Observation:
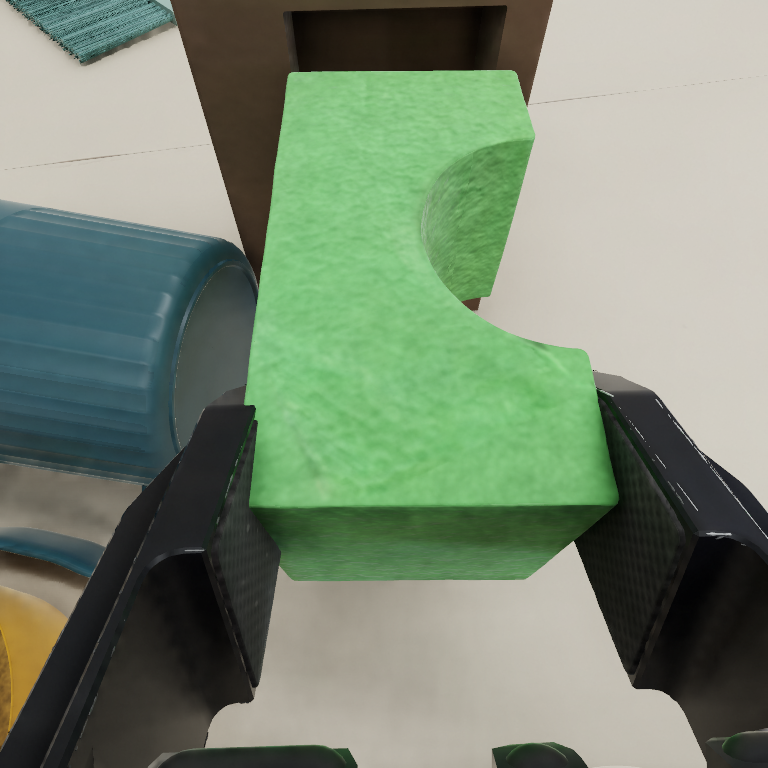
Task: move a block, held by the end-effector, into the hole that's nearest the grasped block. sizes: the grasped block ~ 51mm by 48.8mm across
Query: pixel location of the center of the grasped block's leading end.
x=399, y=165
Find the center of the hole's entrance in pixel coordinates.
x=393, y=111
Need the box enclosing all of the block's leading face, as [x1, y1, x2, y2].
[288, 69, 516, 237]
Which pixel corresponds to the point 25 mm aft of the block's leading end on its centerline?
x=402, y=234
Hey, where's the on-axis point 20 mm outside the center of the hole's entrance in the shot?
x=400, y=158
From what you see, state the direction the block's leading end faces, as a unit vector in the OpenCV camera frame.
[-0.01, -0.86, 0.52]
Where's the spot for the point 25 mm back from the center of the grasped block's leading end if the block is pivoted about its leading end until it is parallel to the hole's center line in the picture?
x=408, y=233
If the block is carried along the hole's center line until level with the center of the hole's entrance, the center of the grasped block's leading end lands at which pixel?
x=393, y=123
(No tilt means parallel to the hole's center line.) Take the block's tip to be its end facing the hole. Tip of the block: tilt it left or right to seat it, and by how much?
Left by 3°
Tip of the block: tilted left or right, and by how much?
Right by 3°
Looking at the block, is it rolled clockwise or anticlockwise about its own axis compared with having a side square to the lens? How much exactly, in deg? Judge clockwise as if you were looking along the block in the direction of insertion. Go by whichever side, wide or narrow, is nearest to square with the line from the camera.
4° clockwise
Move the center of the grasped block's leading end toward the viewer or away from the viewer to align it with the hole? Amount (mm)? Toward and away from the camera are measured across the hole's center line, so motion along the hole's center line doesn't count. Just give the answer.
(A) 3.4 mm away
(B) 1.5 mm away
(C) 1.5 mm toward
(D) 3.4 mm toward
D
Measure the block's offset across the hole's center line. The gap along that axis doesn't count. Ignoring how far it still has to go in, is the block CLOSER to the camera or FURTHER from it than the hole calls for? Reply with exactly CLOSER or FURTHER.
FURTHER
